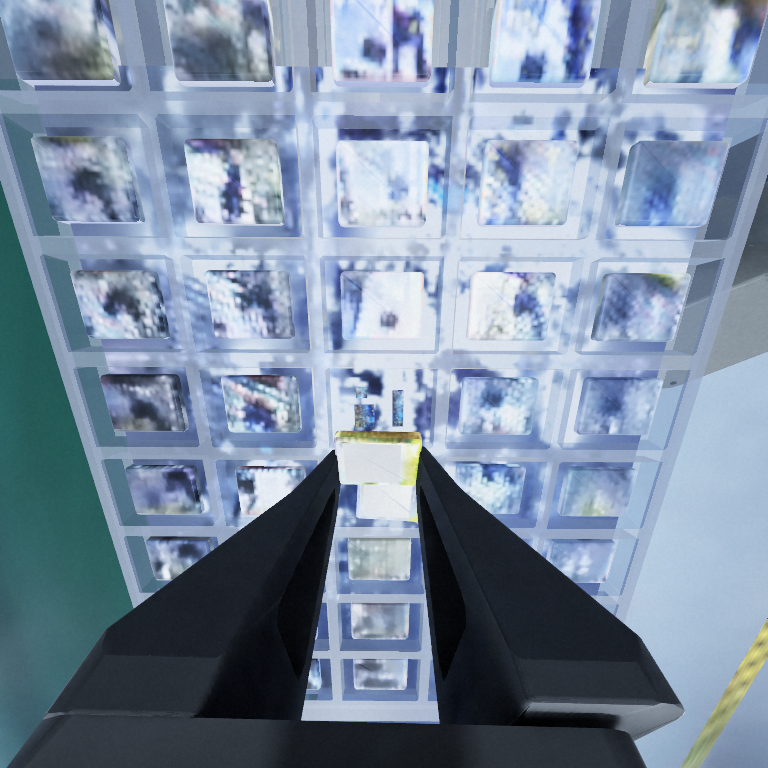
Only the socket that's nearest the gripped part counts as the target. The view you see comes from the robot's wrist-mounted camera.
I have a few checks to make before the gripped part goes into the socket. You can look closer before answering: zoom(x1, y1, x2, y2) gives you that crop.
zoom(230, 300, 480, 550)
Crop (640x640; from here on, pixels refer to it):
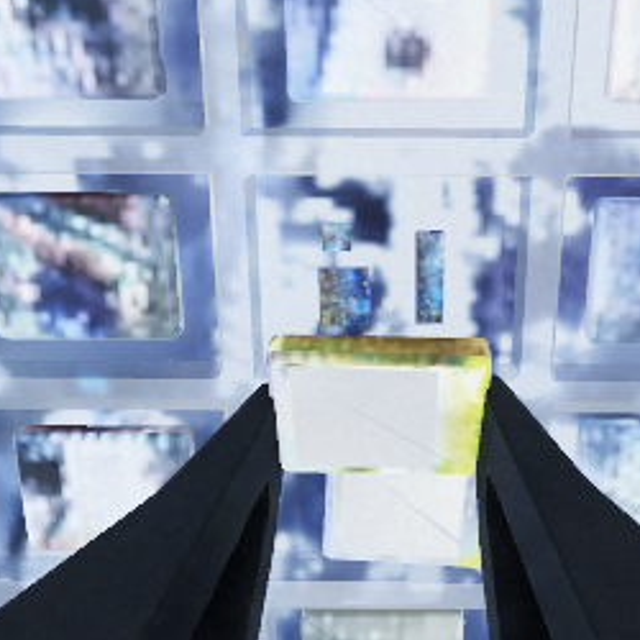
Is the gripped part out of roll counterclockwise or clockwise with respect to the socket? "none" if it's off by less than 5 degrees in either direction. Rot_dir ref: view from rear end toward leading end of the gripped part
none
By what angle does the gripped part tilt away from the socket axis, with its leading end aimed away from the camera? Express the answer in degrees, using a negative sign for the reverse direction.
-18
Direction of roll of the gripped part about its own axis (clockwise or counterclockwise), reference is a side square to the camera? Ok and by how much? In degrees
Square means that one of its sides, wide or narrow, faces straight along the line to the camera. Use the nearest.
Counterclockwise, 2 degrees
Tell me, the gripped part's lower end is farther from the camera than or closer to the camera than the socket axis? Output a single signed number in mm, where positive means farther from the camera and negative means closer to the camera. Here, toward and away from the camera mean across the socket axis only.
14.6
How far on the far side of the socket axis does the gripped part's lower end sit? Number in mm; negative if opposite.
14.6
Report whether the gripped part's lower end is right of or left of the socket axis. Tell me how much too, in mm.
Left, 0.5 mm
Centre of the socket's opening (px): (387, 281)
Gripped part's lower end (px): (379, 394)
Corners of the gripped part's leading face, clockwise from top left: (269, 329), (489, 334), (476, 451), (283, 447)
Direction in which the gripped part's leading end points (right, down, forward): [0.02, -0.54, 0.84]
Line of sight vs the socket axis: 20 degrees
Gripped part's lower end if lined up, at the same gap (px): (386, 307)
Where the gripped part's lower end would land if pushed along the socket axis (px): (381, 361)
